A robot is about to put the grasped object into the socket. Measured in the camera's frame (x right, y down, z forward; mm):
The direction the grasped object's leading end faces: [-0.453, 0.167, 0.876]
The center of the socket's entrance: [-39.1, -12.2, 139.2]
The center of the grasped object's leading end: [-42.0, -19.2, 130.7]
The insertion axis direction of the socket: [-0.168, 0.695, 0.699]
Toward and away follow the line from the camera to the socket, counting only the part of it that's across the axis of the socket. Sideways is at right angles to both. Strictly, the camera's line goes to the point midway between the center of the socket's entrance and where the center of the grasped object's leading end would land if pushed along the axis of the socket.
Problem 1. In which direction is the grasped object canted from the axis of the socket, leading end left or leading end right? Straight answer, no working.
left
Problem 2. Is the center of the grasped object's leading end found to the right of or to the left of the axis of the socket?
left
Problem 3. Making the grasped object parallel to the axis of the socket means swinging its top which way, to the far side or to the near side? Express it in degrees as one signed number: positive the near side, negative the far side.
-35
